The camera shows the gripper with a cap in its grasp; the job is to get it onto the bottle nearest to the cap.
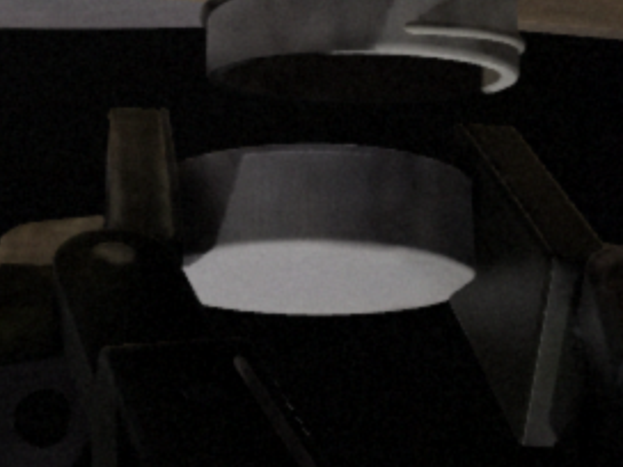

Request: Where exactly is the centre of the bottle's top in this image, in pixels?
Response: (358, 80)
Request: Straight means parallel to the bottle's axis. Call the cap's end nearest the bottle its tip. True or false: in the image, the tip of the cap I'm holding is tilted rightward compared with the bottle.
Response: False
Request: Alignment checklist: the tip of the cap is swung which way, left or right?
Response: left
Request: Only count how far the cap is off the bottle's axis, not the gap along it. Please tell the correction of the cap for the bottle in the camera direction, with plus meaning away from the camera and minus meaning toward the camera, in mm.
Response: -15.1 mm
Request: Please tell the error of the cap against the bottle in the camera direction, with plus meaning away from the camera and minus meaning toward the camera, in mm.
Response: +15.1 mm
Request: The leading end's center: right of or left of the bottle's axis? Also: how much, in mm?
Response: left, 6.2 mm
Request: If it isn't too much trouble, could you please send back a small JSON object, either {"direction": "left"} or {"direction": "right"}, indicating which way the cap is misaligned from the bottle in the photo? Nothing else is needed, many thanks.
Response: {"direction": "left"}
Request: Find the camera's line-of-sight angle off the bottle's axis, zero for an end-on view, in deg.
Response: 80 deg
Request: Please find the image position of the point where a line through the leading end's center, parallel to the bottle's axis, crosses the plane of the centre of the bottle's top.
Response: (306, 100)
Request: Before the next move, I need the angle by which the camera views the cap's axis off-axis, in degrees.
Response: 74 deg
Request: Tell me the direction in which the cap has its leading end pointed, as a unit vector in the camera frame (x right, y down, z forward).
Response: [0.05, -0.92, 0.39]
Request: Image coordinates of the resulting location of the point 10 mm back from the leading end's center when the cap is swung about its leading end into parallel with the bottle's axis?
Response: (306, 274)
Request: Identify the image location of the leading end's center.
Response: (306, 192)
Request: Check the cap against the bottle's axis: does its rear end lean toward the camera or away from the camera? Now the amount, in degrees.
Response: toward, 10 deg
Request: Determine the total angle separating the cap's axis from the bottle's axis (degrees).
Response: 11 deg
